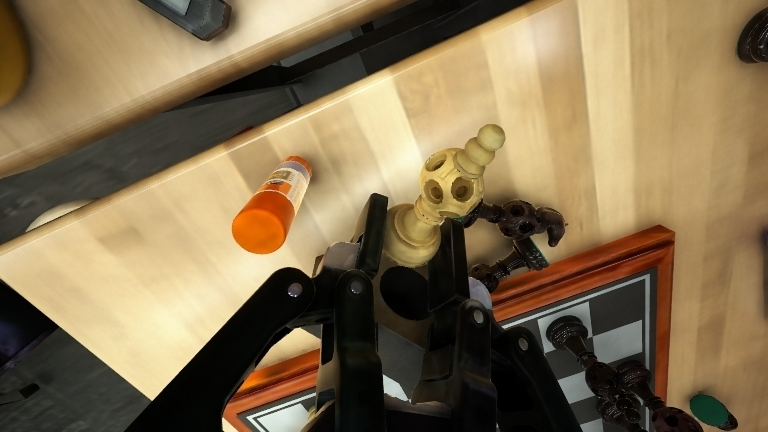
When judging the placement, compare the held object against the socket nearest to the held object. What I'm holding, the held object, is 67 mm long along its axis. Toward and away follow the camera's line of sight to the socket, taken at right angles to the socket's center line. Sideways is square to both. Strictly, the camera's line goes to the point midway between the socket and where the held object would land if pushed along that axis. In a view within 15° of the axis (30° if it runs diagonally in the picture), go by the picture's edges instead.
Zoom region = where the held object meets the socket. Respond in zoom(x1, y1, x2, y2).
zoom(190, 42, 580, 432)
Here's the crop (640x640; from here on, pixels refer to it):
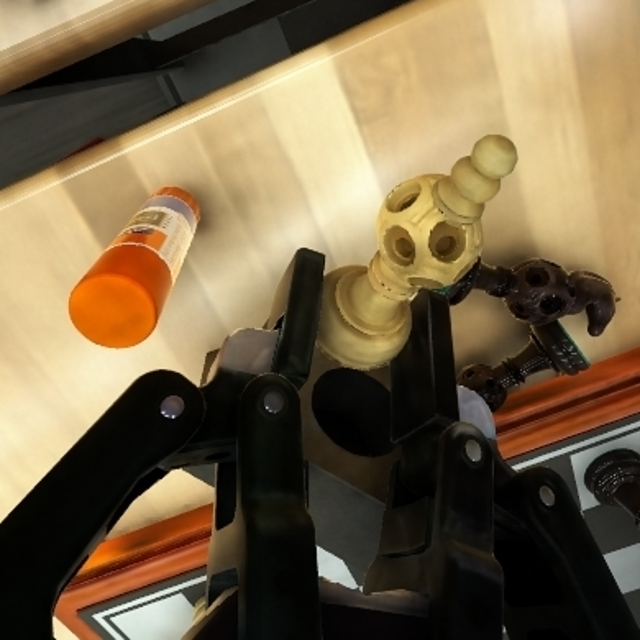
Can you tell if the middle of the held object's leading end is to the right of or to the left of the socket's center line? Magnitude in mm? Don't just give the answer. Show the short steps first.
Leading end at (354,320), socket at (358,409)
Gap along the axis ≈ 27.8 mm
Pushed straight in, it lands at (316,381)
Its miss has a component of 50.3 px left
Scale that way ≈ 3.31 px/mm
Offset = 50.3 / 3.31 = 15.2 mm
Final answer: 15.2 mm left
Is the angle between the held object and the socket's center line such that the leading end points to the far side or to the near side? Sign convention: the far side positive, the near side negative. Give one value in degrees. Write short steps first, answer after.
If it were straight, the held object would be seen about 52° from end-on
It's seen about 35° from end-on
Its tail end leans 52 - 35 = 17° to the near side, so its leading end points to the far side
Final answer: 17
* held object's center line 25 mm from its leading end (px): (392,273)
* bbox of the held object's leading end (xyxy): [302, 274, 403, 371]
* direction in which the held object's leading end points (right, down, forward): [-0.30, 0.50, 0.81]
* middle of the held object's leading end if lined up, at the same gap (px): (401,352)
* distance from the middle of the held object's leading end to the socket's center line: 15.2 mm
